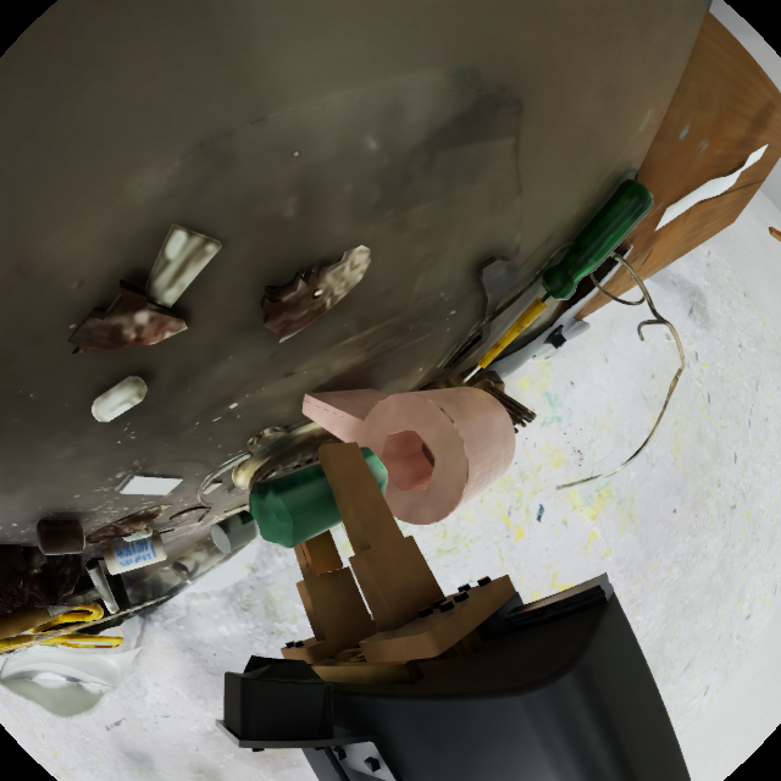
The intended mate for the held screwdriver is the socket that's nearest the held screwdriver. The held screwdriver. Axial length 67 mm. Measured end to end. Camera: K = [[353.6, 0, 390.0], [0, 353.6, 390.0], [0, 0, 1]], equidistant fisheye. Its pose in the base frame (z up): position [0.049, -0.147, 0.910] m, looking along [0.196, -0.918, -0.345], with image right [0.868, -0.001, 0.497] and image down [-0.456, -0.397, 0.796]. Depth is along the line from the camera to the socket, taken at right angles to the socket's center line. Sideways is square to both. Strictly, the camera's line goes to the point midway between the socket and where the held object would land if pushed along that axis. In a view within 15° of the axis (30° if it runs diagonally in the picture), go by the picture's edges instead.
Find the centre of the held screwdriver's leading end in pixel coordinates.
(369,472)
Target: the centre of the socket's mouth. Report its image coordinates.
(406,461)
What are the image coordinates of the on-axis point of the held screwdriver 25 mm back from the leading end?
(322,493)
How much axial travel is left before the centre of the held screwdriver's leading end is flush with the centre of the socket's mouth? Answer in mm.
27.4 mm
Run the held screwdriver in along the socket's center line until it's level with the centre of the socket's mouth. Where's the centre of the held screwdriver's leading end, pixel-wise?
(410,458)
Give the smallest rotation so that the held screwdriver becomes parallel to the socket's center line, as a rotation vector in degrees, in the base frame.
[-3, -3, -1]
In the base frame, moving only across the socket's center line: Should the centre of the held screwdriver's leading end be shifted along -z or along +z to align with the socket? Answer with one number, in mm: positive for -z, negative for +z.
0.1
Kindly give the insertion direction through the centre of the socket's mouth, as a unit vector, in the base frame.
[0.72, -0.69, 0.00]
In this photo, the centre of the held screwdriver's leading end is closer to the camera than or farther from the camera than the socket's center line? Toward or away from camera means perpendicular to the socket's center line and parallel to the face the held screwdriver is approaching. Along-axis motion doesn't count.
closer
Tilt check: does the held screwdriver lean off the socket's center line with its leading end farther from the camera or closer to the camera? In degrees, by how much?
0°
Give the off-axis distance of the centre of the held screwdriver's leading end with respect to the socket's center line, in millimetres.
2.7
